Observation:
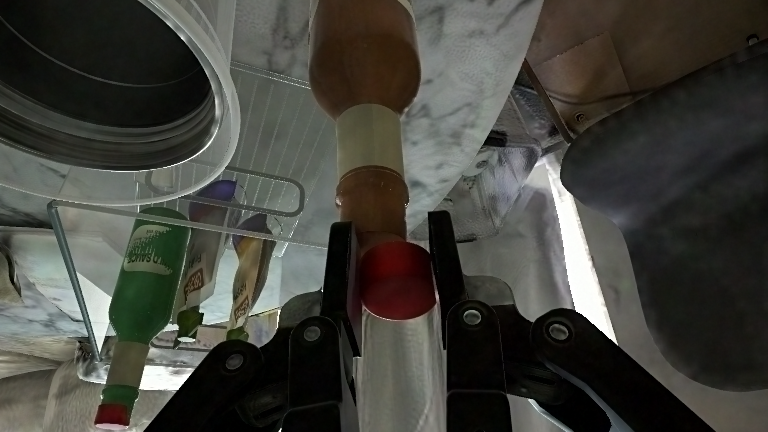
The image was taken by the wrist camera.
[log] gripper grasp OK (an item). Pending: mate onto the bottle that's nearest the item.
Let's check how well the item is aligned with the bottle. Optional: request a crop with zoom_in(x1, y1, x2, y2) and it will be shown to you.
zoom_in(310, 130, 520, 340)
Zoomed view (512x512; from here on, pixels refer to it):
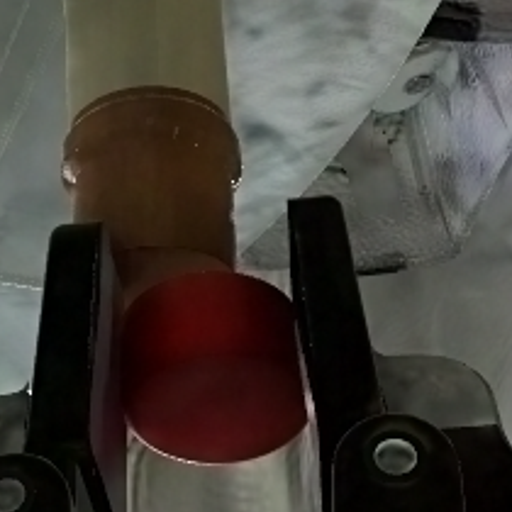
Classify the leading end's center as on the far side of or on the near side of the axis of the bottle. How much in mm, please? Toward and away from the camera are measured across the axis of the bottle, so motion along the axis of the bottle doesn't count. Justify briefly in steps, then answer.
Leading end at (210,334), bottle at (156,289)
Gap along the axis ≈ 8.5 mm
Pushed straight on, it lands at (208,278)
Its miss has a component of 8.9 px to the near side
Scale that way ≈ 3.62 px/mm
Offset = 8.9 / 3.62 = 2.5 mm
Answer: near side, 2.5 mm
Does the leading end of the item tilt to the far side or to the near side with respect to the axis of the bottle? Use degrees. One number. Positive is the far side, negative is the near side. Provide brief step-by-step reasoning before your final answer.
If it were straight, the item would be seen about 63° from end-on
It's seen about 51° from end-on
Its rear end leans 63 - 51 = 12° to the near side, so its leading end points to the far side
Answer: 12
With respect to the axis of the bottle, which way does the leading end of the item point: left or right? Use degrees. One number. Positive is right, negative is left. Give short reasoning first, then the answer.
Leading end at (210,334)
10 mm back along its center line: (212,397)
If it were straight, that would be at (214,405)
The difference has a component of 1.7 px left
At about 7.96 px/mm, that's 1.7 / 7.96 = 0.2 mm
Its rear end leans asin(0.2 / 10) = 1° that way, so its leading end points right
Answer: 1
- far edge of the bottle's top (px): (159,327)
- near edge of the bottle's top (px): (153,245)
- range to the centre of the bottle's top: 16.0 cm
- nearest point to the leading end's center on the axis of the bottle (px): (157,345)
